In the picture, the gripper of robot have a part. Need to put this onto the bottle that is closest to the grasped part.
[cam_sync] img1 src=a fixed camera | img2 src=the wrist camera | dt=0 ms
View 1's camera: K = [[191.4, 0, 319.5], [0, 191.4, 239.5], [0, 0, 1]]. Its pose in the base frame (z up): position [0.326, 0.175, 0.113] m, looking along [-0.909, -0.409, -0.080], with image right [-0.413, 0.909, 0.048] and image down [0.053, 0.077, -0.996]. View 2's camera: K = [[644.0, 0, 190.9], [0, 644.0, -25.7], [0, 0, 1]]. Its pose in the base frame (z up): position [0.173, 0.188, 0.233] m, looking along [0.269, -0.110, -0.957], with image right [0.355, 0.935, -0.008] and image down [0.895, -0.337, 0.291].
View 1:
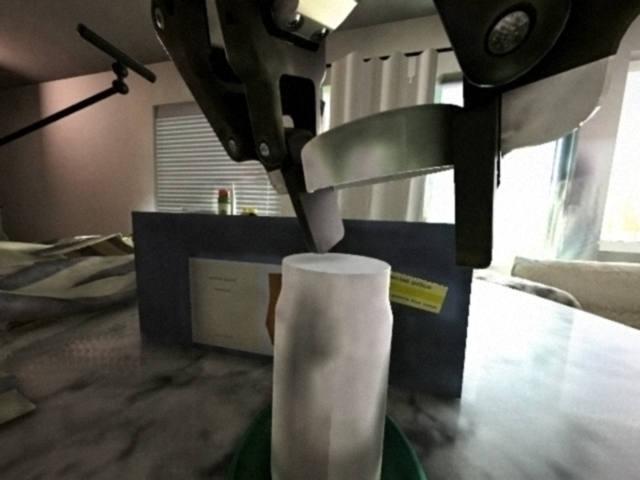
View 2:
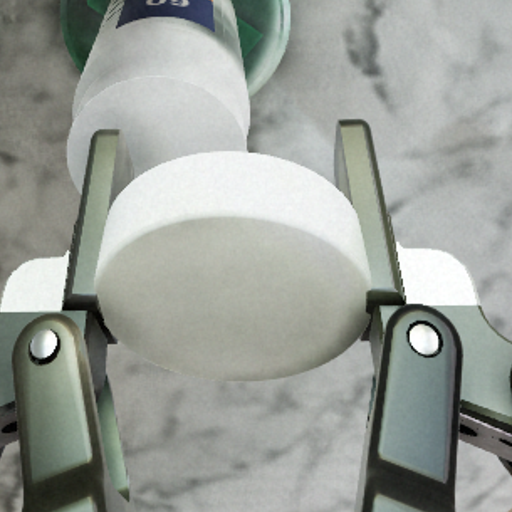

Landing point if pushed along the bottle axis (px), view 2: (225, 155)
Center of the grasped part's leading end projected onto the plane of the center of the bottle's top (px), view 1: (371, 267)

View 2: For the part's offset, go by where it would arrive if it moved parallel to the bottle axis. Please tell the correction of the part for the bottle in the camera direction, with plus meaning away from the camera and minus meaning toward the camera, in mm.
+0.9 mm
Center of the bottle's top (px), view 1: (335, 260)

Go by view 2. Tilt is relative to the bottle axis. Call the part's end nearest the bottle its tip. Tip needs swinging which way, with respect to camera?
Away from the camera.

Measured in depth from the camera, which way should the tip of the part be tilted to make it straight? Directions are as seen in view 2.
Away from the camera
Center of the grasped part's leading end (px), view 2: (232, 243)
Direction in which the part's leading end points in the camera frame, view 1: [0.15, 0.97, 0.20]
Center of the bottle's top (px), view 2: (156, 158)
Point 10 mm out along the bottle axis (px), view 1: (336, 236)
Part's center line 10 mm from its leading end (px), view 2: (232, 291)
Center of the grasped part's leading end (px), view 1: (377, 181)
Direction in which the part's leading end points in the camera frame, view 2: [0.06, -0.50, 0.86]

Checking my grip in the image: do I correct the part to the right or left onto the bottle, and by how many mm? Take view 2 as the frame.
Left, 16.5 mm

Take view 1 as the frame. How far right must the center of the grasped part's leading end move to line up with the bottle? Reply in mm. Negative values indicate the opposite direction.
-13.9

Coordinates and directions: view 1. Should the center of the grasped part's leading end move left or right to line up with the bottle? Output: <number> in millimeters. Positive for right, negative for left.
-13.9
